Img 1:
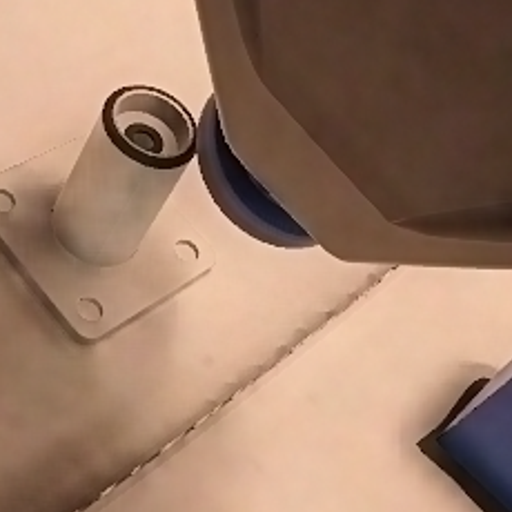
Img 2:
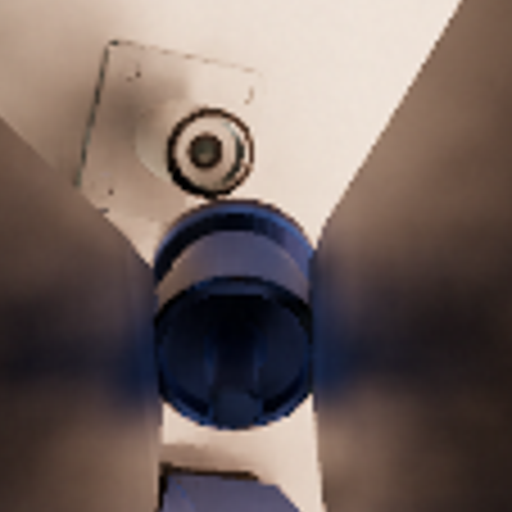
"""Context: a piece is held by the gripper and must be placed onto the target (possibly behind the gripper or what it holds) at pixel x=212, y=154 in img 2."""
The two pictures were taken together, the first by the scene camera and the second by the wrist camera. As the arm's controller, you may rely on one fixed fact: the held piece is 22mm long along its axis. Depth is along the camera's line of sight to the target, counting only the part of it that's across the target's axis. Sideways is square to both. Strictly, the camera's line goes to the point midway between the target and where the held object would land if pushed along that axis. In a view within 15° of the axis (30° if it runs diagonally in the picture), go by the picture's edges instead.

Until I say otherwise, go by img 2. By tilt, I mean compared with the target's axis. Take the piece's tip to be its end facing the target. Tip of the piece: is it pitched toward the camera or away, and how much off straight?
Away, 7.5°
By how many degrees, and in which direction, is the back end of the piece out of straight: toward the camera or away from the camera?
7.5°, toward the camera
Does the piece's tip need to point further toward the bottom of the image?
Yes
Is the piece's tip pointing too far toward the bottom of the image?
No
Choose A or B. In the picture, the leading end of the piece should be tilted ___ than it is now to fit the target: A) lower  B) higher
A
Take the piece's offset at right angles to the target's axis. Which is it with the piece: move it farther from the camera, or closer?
Move it closer to the camera, 6 mm.
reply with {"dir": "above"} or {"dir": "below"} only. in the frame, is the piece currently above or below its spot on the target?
{"dir": "below"}
